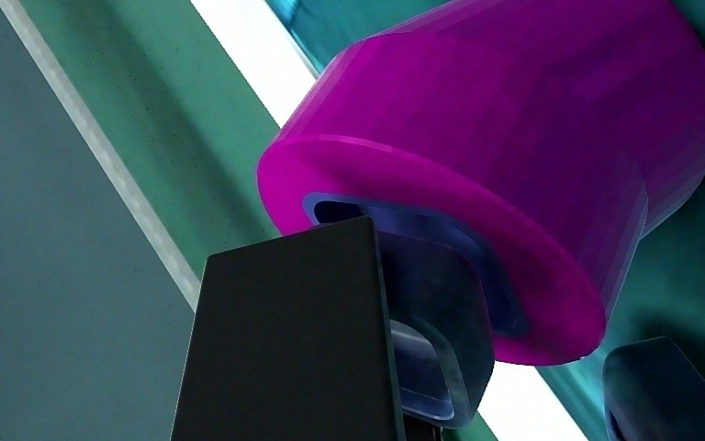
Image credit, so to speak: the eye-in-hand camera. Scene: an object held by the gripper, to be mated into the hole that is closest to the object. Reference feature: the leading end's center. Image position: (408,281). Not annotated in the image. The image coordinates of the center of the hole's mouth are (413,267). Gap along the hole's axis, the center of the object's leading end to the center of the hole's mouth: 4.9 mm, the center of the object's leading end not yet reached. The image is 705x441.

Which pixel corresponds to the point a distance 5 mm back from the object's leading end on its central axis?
(395,305)
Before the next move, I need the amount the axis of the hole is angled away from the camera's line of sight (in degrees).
66.6
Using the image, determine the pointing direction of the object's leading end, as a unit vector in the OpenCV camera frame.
[0.46, -0.70, 0.55]
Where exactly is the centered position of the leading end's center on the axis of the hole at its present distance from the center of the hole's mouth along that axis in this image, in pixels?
(401,290)
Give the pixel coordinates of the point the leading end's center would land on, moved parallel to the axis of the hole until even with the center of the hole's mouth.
(421,257)
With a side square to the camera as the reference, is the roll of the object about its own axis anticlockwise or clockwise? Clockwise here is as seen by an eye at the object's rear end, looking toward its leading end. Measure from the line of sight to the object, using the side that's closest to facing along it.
anticlockwise
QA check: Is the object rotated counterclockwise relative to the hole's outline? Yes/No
No
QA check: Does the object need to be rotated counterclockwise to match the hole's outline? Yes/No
Yes
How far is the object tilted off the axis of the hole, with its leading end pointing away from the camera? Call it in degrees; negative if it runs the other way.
+9.2
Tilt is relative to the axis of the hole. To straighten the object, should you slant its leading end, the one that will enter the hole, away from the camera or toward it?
toward
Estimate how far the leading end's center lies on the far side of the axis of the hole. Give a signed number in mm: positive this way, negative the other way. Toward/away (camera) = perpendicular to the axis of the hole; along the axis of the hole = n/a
-5
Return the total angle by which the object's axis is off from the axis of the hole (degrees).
9.2
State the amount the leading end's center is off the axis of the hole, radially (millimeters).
5
